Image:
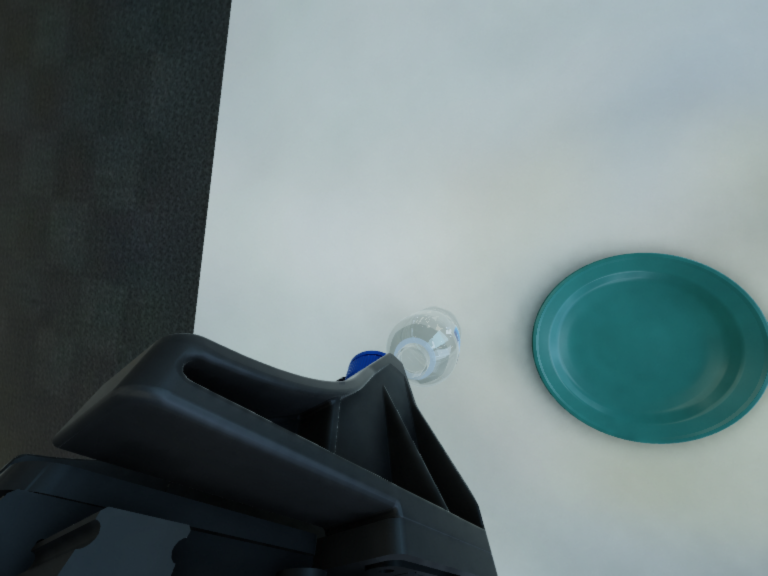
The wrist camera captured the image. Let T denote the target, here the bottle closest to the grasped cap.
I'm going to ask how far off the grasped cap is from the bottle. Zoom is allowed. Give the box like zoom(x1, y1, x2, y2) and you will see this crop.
zoom(340, 310, 460, 430)
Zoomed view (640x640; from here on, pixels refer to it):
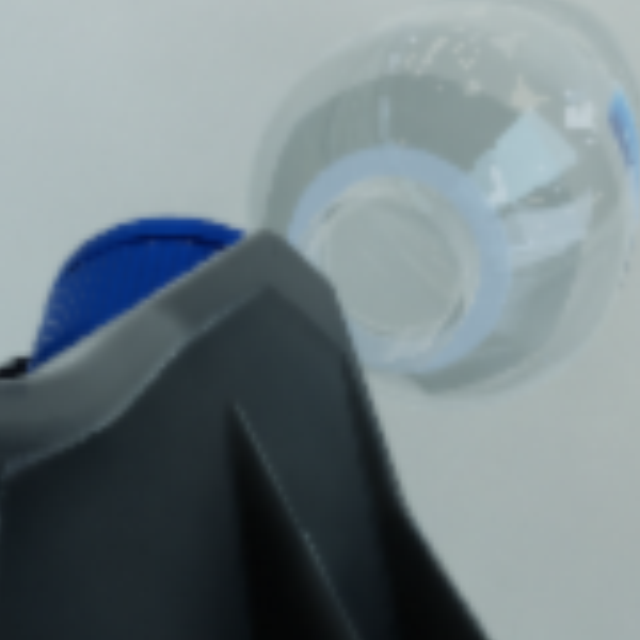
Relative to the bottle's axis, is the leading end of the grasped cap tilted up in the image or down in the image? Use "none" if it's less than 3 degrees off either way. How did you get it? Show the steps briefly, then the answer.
Leading end at (186, 327)
10 mm back along its center line: (171, 398)
If it were straight, that would be at (151, 359)
The difference has a component of 40.5 px down in the image
At about 9.85 px/mm, that's 40.5 / 9.85 = 4.1 mm
Its tail end leans asin(4.1 / 10) = 24° that way, so its leading end points up in the image
Final answer: Up
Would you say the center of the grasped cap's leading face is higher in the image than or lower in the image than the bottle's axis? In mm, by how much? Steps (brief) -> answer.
Leading end at (186, 327), bottle at (375, 285)
Gap along the axis ≈ 42.3 mm
Pushed straight on, it lands at (296, 227)
Its miss has a component of 50.4 px up in the image
Scale that way ≈ 7.39 px/mm
Offset = 50.4 / 7.39 = 6.8 mm
Final answer: Higher, 6.8 mm
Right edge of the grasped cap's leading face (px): (326, 324)
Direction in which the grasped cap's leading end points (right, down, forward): [0.11, -0.43, 0.90]
